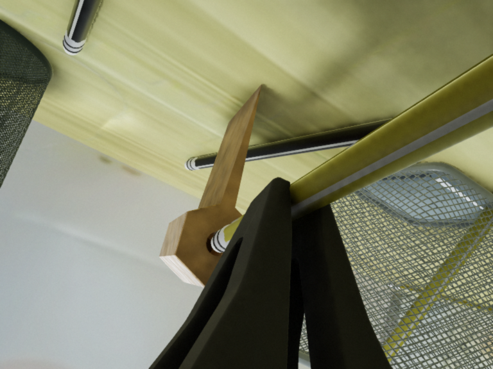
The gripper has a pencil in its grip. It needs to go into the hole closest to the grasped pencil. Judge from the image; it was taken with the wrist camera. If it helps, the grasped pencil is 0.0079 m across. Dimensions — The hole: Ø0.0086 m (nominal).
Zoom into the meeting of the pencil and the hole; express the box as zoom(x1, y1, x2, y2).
zoom(160, 210, 260, 310)
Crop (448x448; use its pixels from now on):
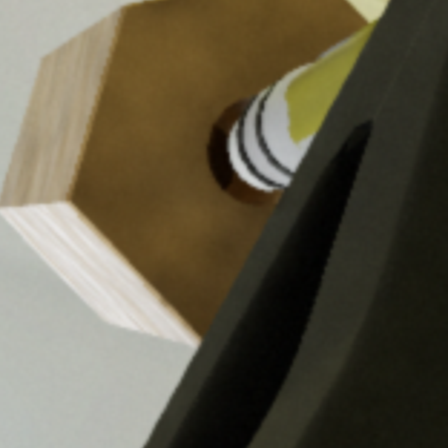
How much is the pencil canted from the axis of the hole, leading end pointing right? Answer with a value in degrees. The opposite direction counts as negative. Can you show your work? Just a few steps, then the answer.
Leading end at (267, 148)
10 mm back along its center line: (306, 127)
If it were straight, that would be at (299, 143)
The difference has a component of 7.0 px right
At about 13.35 px/mm, that's 7.0 / 13.35 = 0.5 mm
Its rear end leans asin(0.5 / 10) = 3° that way, so its leading end points left
Answer: -3
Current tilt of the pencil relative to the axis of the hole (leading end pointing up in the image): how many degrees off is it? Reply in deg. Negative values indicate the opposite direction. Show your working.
Leading end at (267, 148)
10 mm back along its center line: (306, 127)
If it were straight, that would be at (299, 143)
The difference has a component of 16.0 px up in the image
At about 13.83 px/mm, that's 16.0 / 13.83 = 1.2 mm
Its rear end leans asin(1.2 / 10) = 7° that way, so its leading end points down in the image
Answer: -7
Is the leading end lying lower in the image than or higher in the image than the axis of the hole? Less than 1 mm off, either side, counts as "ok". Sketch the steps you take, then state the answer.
Leading end at (267, 148), hole at (261, 150)
Gap along the axis ≈ 2.1 mm
Pushed straight in, it lands at (261, 149)
Its miss has a component of 0.9 px up in the image
Scale that way ≈ 12.88 px/mm
Offset = 0.9 / 12.88 = 0.1 mm
Answer: ok
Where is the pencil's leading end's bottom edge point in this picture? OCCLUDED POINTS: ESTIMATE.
(268, 191)
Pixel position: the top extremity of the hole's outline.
(262, 94)
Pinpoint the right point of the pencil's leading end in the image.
(308, 149)
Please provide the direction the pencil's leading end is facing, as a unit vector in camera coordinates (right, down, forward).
[-0.33, 0.27, 0.90]
